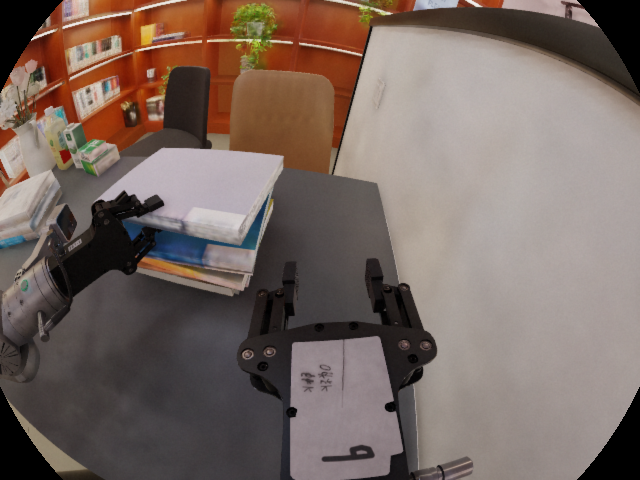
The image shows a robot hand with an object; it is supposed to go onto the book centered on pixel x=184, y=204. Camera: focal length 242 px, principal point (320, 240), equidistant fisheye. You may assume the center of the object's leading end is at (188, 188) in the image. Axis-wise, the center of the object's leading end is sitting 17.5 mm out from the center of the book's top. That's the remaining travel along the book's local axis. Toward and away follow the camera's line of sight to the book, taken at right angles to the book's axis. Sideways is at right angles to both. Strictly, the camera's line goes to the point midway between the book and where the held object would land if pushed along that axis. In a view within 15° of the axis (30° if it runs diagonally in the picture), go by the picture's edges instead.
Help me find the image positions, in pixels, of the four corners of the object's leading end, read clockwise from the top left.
(98, 216), (164, 158), (283, 168), (240, 246)
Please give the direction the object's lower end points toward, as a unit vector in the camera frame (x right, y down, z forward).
[-0.11, 0.73, 0.68]
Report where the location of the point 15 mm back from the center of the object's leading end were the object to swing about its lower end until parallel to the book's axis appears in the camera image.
(186, 179)
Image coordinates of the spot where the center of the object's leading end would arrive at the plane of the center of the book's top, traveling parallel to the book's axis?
(191, 198)
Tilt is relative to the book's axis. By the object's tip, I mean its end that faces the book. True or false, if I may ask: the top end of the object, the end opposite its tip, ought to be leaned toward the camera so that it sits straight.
True
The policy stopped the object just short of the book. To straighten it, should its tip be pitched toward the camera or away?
Its tip should be pitched away from the camera.
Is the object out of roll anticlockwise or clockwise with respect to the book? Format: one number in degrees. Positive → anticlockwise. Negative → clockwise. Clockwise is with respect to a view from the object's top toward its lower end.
-7
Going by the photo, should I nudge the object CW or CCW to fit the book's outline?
Nudge it 7° CCW.
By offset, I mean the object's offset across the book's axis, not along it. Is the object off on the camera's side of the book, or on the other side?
the other side
